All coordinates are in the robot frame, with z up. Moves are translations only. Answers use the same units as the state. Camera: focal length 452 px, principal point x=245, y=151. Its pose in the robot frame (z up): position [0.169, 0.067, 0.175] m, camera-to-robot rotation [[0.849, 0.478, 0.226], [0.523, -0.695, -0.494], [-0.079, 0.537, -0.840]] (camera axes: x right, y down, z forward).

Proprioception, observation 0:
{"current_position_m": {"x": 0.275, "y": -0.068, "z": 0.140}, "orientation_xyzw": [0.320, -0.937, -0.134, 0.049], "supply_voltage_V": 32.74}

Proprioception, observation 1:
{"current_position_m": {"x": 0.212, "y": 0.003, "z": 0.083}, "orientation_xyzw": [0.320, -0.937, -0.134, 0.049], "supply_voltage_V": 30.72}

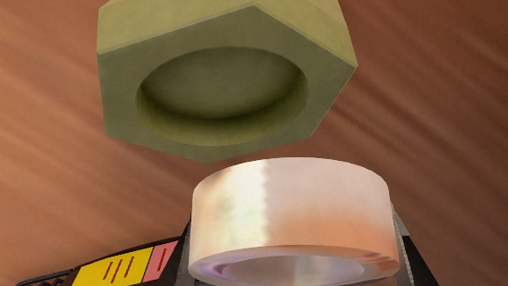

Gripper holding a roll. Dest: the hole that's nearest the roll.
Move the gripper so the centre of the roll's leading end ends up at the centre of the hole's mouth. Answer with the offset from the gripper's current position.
{"x": -0.024, "y": 0.001, "z": -0.026}
